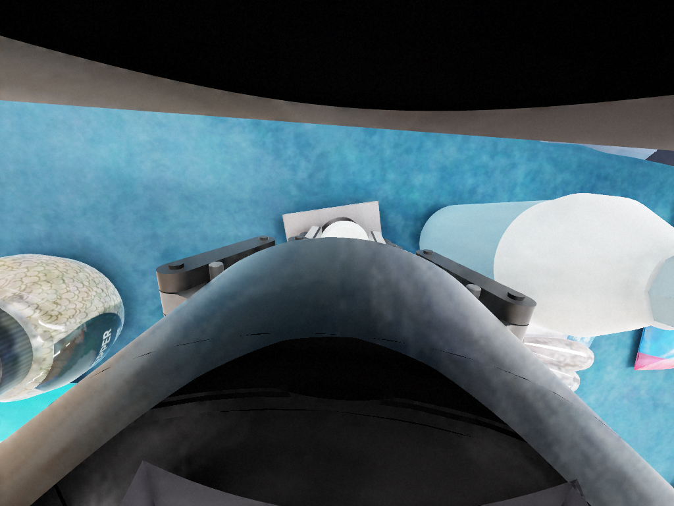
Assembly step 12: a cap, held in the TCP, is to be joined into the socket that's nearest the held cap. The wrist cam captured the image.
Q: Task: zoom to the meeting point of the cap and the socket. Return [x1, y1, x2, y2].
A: [300, 190, 400, 290]
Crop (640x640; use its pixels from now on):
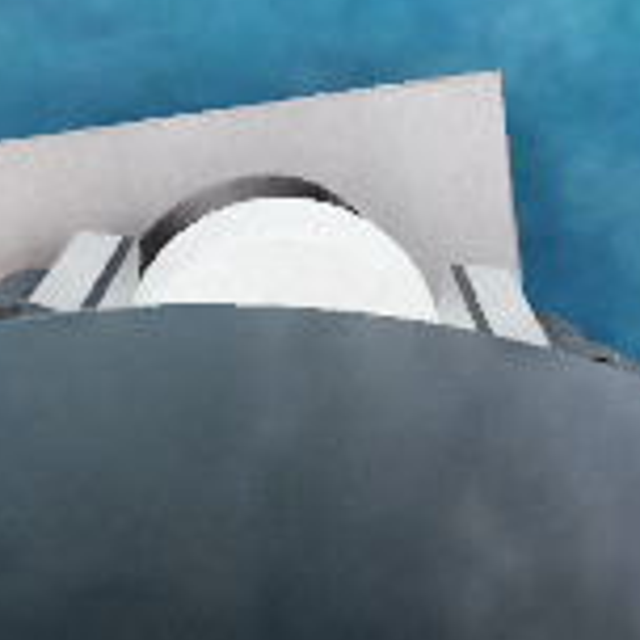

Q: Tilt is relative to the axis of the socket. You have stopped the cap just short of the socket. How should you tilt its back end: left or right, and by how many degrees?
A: Right, 8°

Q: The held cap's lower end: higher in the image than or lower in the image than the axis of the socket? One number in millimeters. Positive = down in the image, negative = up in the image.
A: +1
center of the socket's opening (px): (267, 334)
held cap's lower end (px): (281, 354)
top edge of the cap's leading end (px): (282, 197)
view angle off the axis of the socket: 11°

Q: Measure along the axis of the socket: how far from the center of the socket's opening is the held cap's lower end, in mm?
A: Can't tell exactly when looking along the axis: about 7 to 27 mm. A side view would help.
